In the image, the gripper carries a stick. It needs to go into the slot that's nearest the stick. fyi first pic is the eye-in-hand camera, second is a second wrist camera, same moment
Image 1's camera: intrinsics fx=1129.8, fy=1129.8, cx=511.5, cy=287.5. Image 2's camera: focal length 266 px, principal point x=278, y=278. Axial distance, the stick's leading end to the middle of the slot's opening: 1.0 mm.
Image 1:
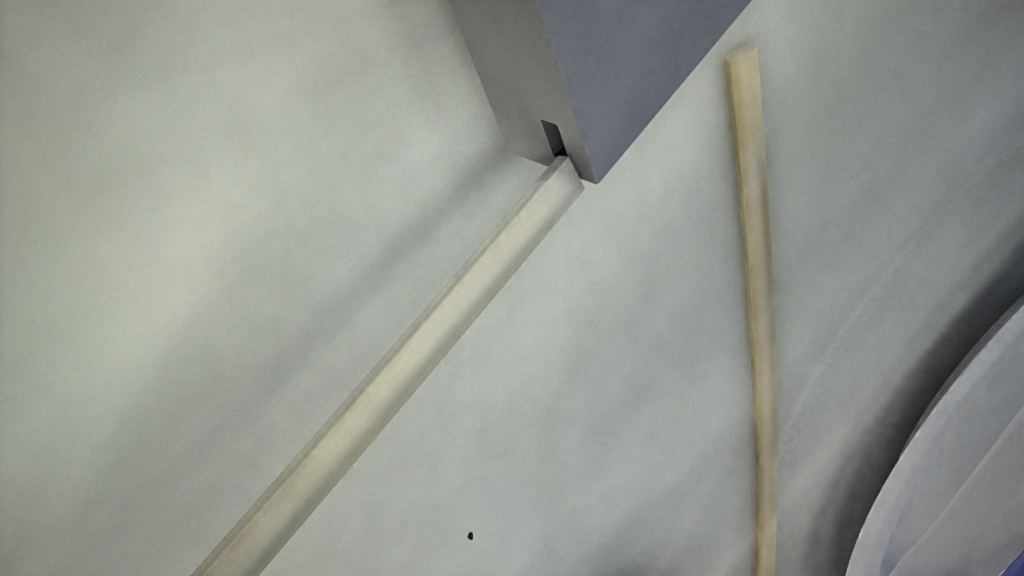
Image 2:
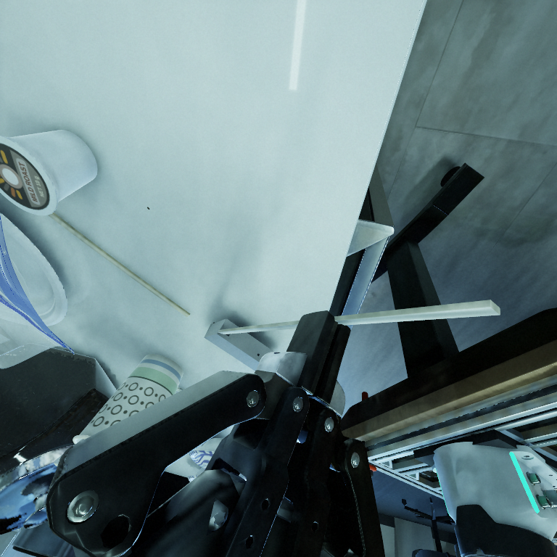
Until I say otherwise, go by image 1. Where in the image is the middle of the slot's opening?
x=555, y=140

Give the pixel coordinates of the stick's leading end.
x=571, y=172

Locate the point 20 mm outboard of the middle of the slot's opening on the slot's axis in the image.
x=472, y=235

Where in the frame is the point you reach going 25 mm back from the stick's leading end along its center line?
x=470, y=288

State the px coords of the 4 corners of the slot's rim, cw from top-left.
x=540, y=119, x=557, y=124, x=570, y=162, x=553, y=156

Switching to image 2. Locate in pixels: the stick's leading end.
x=221, y=332

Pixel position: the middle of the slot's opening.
x=226, y=332

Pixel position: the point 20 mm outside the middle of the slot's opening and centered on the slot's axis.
x=233, y=331

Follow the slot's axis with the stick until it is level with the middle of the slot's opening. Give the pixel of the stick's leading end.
x=220, y=332

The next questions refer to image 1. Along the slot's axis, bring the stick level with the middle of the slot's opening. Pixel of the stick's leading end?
x=575, y=167

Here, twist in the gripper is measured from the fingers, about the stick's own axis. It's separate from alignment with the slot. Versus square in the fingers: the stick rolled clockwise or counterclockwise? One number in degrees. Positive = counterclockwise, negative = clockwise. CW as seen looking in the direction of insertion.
12.7

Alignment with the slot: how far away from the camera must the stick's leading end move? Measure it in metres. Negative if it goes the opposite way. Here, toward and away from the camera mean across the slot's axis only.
-0.0022

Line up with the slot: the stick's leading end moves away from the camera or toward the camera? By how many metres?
0.0022 m toward

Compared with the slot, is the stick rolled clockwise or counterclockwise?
Counterclockwise

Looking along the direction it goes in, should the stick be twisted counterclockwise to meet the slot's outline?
No.

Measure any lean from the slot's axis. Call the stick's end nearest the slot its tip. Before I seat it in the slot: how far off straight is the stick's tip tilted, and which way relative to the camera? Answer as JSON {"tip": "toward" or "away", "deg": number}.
{"tip": "away", "deg": 3.7}

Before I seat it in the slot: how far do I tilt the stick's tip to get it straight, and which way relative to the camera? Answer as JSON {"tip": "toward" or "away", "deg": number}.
{"tip": "toward", "deg": 3.7}
